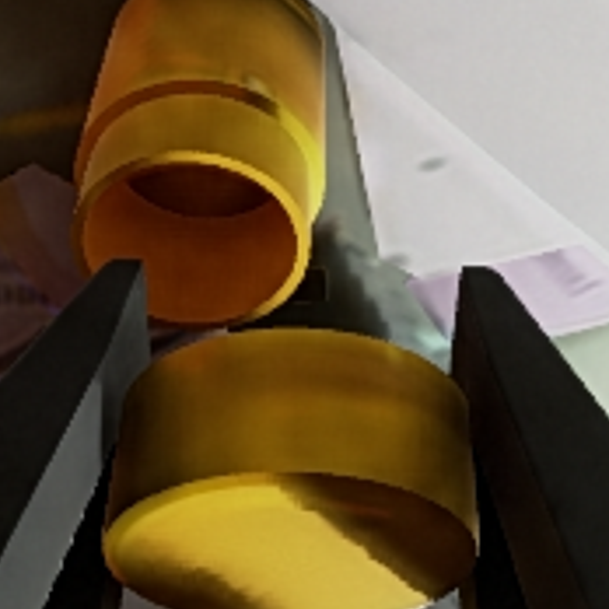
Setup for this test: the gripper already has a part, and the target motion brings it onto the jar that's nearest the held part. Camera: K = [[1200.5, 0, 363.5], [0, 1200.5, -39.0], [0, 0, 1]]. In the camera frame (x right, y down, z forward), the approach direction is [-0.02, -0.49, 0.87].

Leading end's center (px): [296, 423]
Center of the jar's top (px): [190, 245]
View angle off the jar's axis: 43 degrees
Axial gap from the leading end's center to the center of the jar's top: 26 mm
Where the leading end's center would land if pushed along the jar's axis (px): [303, 208]

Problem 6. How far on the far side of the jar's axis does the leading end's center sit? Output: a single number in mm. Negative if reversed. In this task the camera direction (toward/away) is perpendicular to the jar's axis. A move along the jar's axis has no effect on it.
-6

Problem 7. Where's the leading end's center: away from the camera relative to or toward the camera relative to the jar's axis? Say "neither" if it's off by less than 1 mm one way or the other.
Toward

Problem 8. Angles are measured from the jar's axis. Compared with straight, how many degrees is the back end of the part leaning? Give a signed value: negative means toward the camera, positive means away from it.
+12°

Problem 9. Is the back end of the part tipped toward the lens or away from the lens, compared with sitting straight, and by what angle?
Away from the lens, 12°

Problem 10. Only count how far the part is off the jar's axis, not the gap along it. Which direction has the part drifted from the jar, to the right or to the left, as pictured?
It has drifted to the right.

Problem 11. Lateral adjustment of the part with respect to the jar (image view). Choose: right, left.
Left
